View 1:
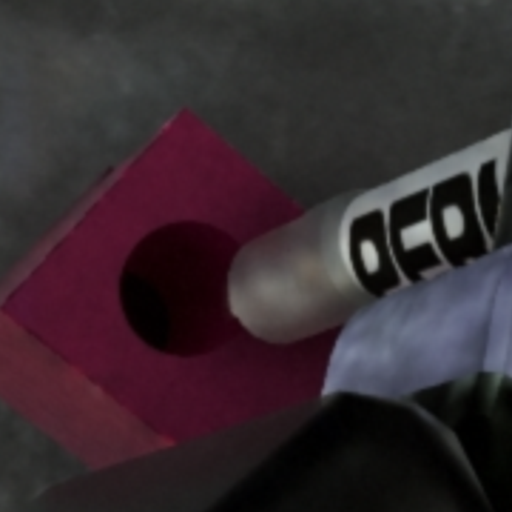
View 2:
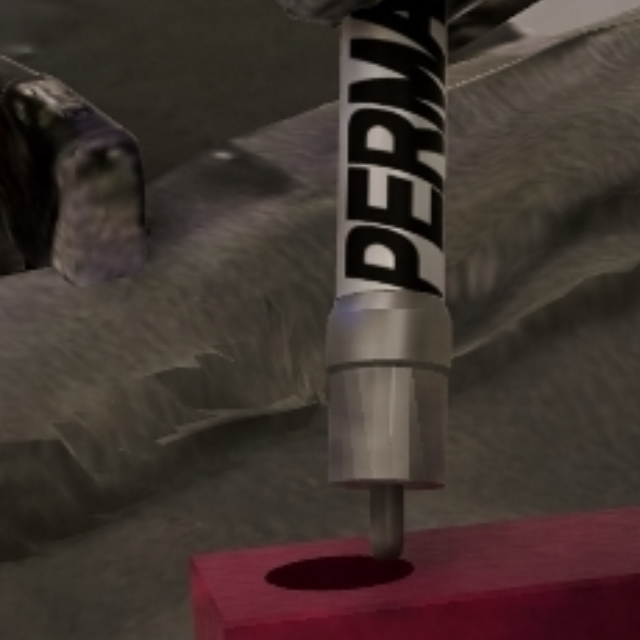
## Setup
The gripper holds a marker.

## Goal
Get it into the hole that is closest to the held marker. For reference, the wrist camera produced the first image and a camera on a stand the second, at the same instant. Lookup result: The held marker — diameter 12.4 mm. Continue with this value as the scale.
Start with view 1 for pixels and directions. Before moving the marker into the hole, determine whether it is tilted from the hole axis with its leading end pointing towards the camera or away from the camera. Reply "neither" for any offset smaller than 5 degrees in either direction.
towards
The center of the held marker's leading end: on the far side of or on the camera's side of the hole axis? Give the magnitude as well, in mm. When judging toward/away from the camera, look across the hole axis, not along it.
far side, 3.8 mm
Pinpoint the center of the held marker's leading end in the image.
(235, 305)
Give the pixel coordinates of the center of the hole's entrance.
(189, 287)
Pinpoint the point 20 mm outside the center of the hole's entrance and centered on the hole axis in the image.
(248, 258)
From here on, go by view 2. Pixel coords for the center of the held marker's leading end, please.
(386, 562)
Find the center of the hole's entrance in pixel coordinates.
(339, 572)
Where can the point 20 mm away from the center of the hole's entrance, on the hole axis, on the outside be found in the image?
(323, 365)
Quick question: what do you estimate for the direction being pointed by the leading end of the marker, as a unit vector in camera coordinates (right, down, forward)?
[-0.03, 0.99, -0.14]
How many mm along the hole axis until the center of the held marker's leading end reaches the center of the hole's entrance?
0.0 mm
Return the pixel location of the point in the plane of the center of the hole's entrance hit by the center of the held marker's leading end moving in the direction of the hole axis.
(386, 562)
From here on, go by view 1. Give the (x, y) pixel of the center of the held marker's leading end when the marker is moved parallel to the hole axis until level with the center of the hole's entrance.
(235, 305)
